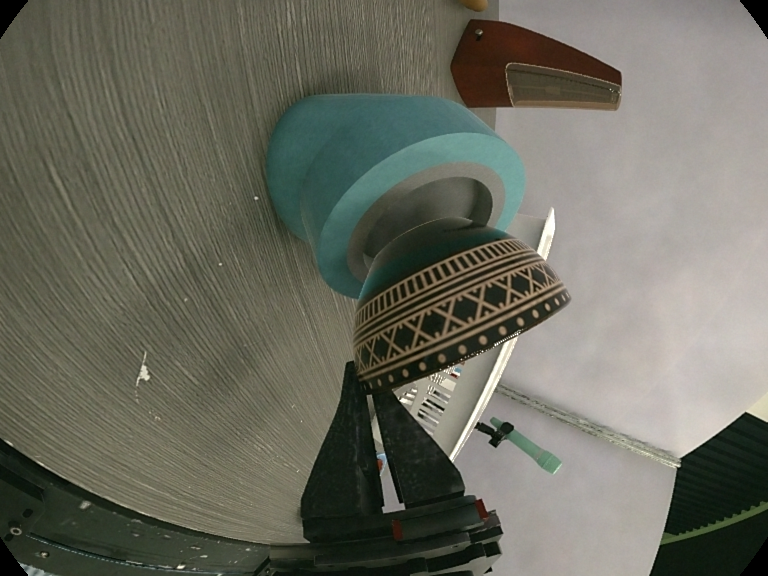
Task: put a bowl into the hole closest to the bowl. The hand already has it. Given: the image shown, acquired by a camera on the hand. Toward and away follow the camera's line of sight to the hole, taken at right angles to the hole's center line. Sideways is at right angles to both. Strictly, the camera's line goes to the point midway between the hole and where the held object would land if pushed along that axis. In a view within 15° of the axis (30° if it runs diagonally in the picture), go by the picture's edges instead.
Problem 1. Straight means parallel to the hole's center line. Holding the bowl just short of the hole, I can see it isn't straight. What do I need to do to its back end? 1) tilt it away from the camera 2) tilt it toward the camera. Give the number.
2

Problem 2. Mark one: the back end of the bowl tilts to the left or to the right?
left

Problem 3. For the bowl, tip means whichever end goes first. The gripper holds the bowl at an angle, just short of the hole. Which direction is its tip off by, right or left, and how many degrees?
Right, 5 degrees

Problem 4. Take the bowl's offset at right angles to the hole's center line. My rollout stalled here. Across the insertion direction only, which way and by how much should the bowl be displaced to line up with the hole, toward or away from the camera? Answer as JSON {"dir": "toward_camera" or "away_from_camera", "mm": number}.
{"dir": "away_from_camera", "mm": 11.2}

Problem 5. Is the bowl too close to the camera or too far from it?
Too close

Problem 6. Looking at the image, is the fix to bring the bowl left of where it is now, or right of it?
The fix is to bring it right.

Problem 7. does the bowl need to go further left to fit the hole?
no

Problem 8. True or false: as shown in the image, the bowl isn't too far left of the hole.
False
